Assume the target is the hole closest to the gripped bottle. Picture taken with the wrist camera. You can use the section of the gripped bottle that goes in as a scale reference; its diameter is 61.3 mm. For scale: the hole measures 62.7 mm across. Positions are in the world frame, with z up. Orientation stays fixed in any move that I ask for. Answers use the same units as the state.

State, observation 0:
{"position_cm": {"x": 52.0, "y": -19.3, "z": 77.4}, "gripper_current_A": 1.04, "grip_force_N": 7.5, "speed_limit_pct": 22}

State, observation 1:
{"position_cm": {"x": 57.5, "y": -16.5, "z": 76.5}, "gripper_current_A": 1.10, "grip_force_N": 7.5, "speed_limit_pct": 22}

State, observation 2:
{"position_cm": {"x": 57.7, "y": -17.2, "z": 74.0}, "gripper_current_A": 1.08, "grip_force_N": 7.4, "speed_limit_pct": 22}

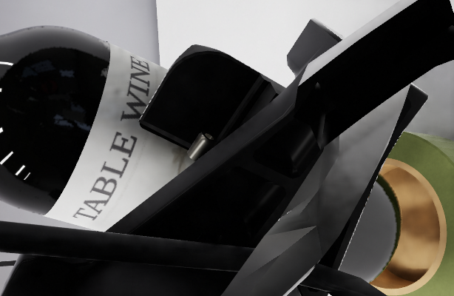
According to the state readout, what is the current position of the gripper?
{"x": 57.7, "y": -17.2, "z": 74.0}
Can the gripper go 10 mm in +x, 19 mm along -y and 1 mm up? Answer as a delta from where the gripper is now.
{"x": 1.0, "y": -1.9, "z": 0.1}
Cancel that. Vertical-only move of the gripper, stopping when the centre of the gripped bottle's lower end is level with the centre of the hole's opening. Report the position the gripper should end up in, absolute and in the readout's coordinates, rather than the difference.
{"x": 57.7, "y": -17.2, "z": 71.4}
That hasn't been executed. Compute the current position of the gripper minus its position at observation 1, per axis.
{"x": 0.2, "y": -0.7, "z": -2.5}
